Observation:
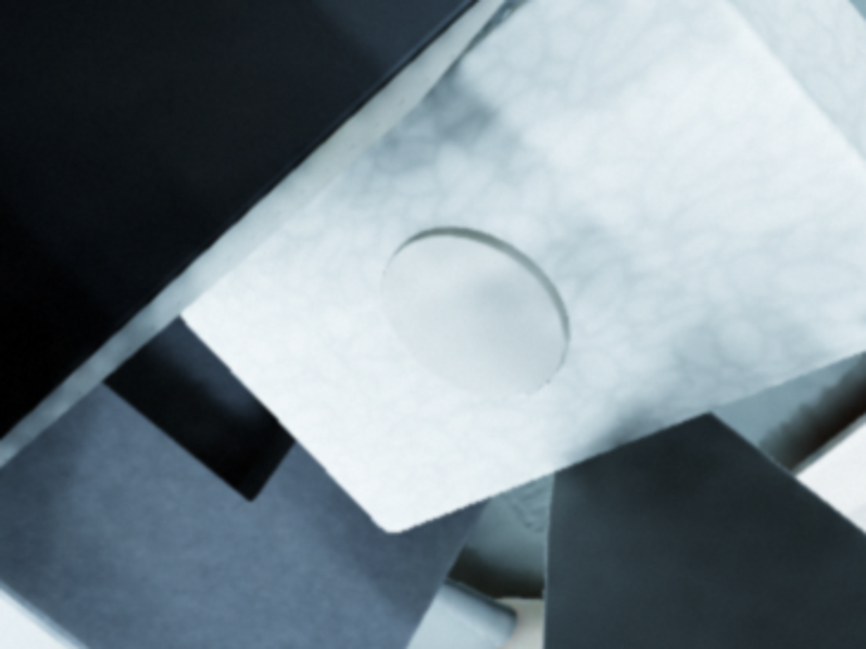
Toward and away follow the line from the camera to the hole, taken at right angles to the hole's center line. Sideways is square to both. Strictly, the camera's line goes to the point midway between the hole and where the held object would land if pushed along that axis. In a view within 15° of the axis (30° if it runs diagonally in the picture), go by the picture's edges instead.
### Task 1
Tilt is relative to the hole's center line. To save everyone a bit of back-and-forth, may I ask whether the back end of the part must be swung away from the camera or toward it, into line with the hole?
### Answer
Toward

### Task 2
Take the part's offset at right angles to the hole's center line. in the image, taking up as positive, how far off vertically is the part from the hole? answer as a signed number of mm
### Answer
-9.1 mm

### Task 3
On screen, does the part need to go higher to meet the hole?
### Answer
Yes

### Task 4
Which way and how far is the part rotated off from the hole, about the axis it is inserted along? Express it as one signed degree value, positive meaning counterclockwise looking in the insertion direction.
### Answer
-6°

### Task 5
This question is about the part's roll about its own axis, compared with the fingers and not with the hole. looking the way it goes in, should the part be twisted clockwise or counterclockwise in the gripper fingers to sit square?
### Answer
counterclockwise

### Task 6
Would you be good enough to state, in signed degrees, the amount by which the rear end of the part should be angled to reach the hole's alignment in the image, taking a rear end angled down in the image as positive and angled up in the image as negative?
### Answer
+3°

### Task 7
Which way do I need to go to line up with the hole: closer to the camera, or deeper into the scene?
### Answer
Closer to the camera.
